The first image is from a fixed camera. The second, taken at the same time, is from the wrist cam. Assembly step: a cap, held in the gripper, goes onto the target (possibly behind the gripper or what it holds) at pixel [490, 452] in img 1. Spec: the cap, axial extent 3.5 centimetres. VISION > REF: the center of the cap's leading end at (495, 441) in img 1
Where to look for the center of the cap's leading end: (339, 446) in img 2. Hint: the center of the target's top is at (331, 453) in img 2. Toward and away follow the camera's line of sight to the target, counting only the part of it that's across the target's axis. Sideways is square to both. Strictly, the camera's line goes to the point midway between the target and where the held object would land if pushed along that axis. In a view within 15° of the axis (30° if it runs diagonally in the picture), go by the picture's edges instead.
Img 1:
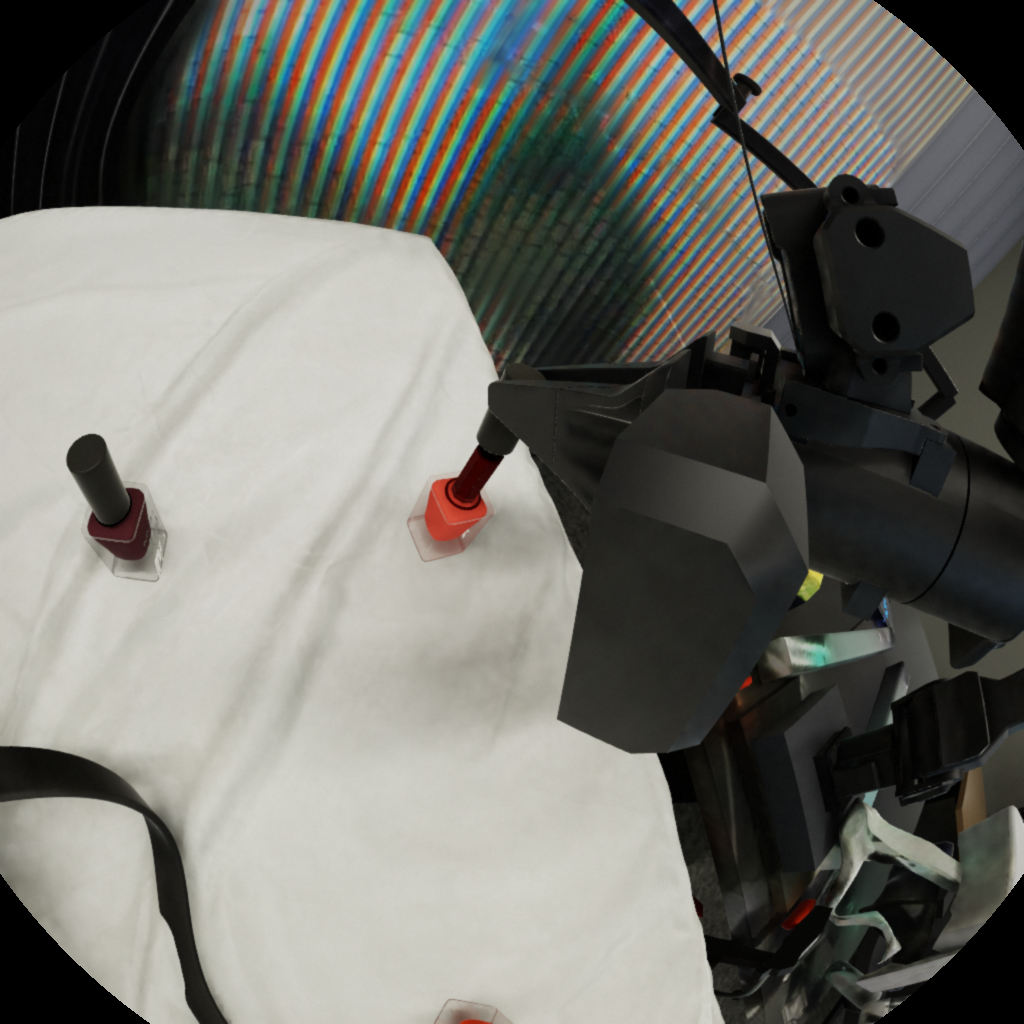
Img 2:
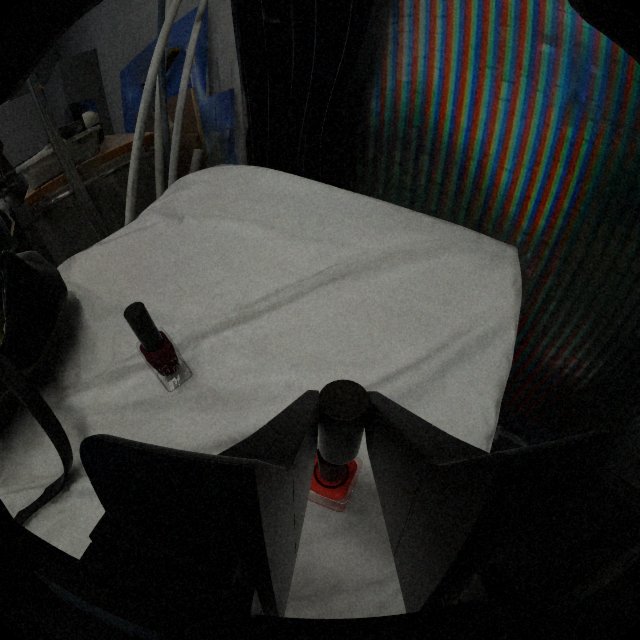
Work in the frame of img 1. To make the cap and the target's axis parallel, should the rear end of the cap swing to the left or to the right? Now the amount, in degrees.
6° right
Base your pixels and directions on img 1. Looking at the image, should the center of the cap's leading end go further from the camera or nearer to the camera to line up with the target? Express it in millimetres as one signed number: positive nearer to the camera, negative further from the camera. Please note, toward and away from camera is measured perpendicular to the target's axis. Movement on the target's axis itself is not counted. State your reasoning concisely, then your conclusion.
Img 1: bottom at (495, 441), target at (490, 452)
Img 2: bottom at (339, 446), target at (331, 453)
Let g be the gap along the axis, d the offset away from img 1's camera, and s the offset to the right in img 1
s ≈ -0.8 mm
In img 1 it looks 5.0 mm out along the axis: 0.73 g + 0.69 d = 5.0
In img 2 it looks 3.0 mm across the axis (right is positive): 0.96 d + 0.28 s = 3.0
Solving: g = 3.7 mm, d = 3.4 mm
So: 3.4
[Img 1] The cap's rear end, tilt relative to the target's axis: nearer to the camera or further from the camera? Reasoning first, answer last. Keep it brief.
If it were straight, the cap would be seen about 48° from end-on
It's seen about 52° from end-on
Its rear end leans 52 - 48 = 4° further from the camera, so its bottom points nearer to the camera
So: further
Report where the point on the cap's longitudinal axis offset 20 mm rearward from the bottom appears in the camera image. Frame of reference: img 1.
(512, 405)
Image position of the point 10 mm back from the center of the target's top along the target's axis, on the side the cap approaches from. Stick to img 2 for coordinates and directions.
(331, 445)
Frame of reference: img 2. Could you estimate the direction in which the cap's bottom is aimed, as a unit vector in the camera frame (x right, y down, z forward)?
[0.00, 0.77, 0.63]
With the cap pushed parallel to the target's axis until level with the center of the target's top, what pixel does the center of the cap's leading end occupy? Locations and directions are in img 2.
(338, 449)
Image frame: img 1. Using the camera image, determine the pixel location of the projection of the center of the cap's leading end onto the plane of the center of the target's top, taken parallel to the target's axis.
(491, 446)
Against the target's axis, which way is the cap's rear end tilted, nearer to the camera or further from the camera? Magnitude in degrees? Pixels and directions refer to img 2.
7° further
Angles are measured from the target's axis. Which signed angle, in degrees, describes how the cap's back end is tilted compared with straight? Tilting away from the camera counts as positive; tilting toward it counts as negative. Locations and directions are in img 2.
+7°
